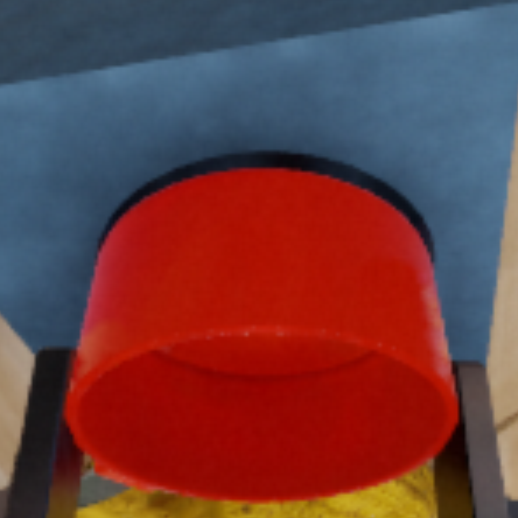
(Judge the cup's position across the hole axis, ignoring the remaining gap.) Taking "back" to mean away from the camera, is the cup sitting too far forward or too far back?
too far forward

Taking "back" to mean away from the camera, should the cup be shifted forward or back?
back

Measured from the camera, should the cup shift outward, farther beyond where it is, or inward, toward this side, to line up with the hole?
Outward
